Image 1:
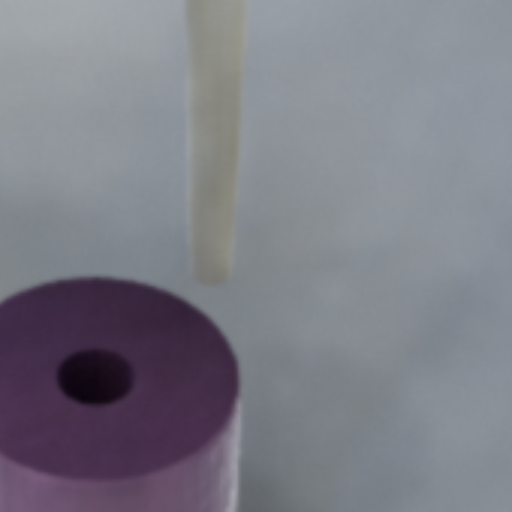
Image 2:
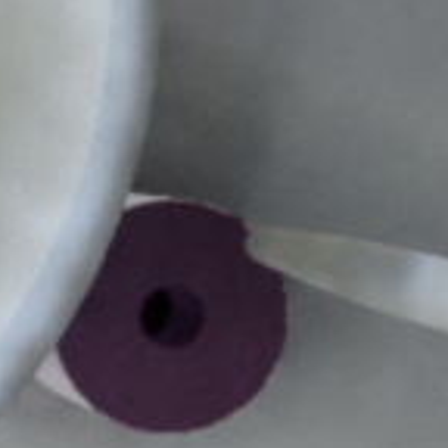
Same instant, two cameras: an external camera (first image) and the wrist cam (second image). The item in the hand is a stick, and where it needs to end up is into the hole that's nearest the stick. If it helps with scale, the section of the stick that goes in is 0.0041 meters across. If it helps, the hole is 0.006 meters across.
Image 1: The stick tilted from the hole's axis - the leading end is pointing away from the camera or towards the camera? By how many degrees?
1° away
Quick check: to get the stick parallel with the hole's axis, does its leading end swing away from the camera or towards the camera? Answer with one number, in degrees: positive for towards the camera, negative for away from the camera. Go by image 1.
+1
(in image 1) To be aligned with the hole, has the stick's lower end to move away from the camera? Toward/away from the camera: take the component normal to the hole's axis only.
no
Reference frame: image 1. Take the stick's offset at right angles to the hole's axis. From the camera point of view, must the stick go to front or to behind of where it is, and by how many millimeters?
To front, 5 mm
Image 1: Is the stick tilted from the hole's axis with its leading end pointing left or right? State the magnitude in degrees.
1° right
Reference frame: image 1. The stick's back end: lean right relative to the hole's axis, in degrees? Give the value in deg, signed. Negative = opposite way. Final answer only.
-1
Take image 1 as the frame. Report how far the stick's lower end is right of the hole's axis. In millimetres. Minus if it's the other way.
+9
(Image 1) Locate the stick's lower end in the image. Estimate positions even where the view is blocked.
[210, 274]
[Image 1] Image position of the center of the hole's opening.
[95, 377]
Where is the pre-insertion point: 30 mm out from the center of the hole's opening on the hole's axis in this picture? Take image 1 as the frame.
[100, 89]
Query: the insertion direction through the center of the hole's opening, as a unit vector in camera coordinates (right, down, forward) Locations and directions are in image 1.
[-0.01, 0.71, 0.71]
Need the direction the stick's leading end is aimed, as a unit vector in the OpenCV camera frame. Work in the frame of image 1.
[0.00, 0.69, 0.72]
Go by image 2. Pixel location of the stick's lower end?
[261, 243]
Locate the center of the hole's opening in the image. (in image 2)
[172, 316]
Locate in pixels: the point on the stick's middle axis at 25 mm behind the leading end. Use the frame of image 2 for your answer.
[317, 259]
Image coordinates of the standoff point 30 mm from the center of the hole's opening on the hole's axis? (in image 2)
[234, 334]
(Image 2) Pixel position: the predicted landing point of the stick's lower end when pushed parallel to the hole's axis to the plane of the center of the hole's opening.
[247, 241]
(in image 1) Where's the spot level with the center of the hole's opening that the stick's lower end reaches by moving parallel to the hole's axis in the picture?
[208, 332]
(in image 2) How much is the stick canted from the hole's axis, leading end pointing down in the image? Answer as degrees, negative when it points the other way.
-1
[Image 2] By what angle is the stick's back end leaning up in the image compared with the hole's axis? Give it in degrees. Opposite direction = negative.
-1
